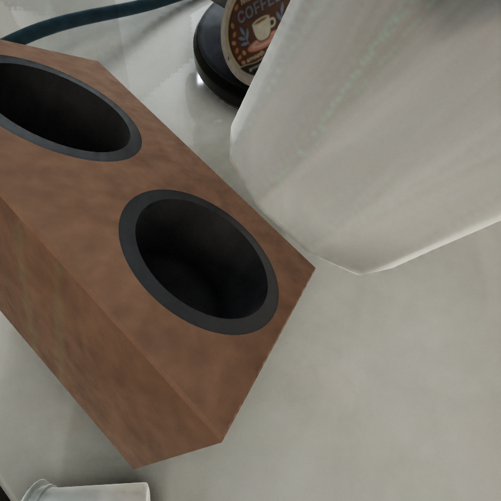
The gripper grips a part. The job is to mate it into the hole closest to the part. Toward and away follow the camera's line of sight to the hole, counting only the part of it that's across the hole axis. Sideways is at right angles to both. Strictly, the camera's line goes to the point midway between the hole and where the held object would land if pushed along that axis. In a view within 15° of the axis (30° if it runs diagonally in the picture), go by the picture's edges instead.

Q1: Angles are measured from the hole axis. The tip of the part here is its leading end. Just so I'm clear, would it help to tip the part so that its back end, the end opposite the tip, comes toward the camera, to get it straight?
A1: No
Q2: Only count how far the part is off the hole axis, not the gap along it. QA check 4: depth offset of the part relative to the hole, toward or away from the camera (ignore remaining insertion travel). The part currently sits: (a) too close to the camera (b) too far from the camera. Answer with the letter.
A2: a
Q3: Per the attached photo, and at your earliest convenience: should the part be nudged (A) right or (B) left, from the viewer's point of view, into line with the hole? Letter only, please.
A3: B
